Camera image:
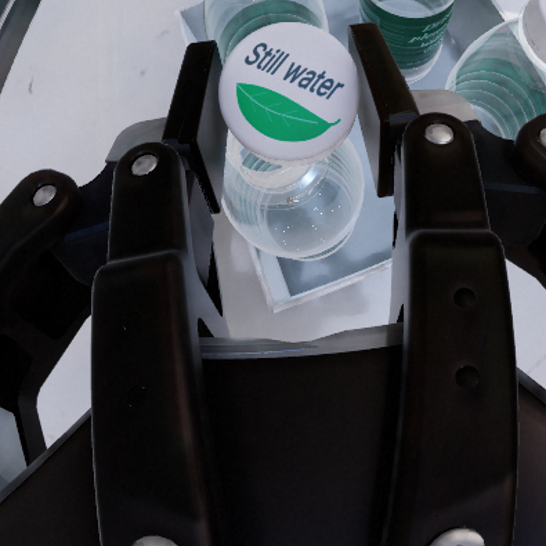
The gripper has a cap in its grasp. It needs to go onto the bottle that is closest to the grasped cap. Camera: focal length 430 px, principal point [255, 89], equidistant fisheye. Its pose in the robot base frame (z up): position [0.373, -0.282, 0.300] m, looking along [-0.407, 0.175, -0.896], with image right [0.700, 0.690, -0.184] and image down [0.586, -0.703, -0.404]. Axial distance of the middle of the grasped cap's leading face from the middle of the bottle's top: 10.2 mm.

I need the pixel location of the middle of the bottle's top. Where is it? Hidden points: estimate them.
[264, 132]
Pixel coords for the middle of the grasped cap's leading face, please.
[291, 101]
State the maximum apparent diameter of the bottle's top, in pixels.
93 px
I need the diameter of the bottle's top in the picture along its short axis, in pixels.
87 px
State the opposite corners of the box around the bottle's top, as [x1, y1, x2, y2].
[219, 89, 311, 177]
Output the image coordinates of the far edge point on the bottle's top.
[250, 92]
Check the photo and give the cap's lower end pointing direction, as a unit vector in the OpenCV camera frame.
[0.13, 0.22, 0.97]
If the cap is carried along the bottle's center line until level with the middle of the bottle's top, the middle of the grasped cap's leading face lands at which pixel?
[295, 115]
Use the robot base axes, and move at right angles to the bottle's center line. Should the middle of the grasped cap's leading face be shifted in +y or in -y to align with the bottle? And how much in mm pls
-y, 9.1 mm
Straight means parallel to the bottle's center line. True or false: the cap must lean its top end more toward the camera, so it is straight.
False
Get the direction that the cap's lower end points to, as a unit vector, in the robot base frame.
[-0.17, 0.10, -0.98]
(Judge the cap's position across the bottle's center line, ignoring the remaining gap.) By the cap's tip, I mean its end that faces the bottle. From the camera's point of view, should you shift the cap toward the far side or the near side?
The near side
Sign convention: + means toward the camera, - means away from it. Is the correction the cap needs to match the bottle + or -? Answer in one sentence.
The correction is +.
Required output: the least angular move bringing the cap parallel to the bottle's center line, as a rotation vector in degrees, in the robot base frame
[-6, -10, 0]
